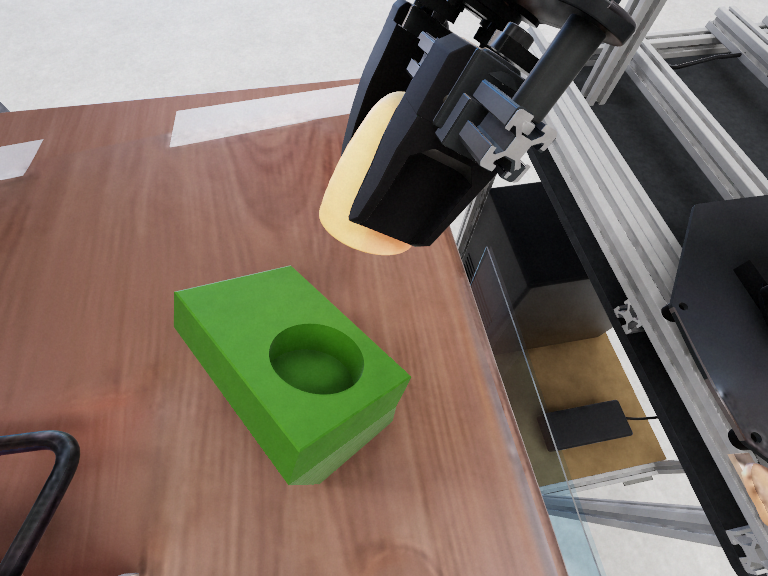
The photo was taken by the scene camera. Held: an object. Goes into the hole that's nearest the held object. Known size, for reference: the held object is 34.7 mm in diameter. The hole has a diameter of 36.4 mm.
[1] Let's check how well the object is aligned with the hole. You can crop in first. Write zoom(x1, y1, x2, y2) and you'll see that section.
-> zoom(130, 130, 490, 490)
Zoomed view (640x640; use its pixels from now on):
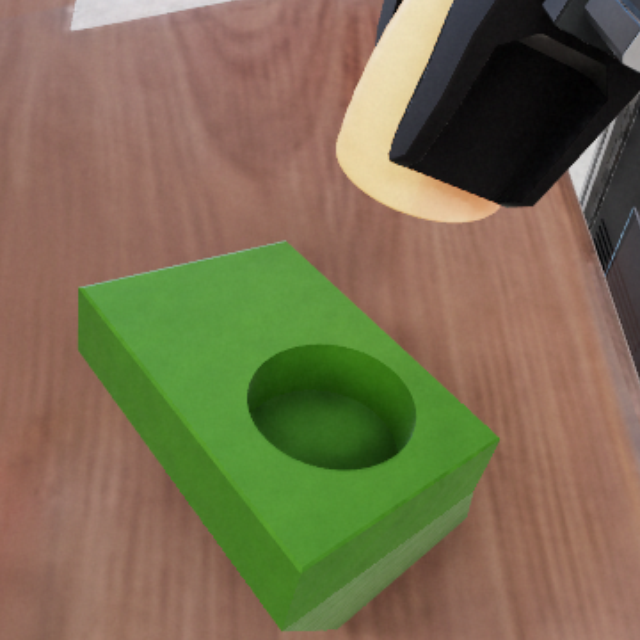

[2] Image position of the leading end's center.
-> [422, 169]

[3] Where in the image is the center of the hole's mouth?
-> [334, 401]

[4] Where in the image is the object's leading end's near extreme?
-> [408, 218]

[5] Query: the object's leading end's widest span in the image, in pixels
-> 176 px

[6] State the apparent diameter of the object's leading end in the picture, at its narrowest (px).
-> 91 px

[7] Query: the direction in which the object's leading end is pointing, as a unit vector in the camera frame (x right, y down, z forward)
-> [-0.30, 0.72, 0.62]

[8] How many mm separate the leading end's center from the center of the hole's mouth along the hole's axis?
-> 49.7 mm

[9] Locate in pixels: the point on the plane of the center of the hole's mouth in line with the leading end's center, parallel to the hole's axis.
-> [363, 353]

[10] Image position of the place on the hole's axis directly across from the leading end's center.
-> [394, 204]

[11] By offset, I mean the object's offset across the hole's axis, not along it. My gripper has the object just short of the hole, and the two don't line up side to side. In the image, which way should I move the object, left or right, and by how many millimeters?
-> Left, 3.1 mm

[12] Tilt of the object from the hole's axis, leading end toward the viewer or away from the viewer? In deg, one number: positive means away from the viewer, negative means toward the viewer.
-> 7

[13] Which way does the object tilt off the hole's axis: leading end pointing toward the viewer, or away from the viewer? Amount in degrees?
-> Away, 7°

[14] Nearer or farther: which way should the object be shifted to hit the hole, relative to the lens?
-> Nearer
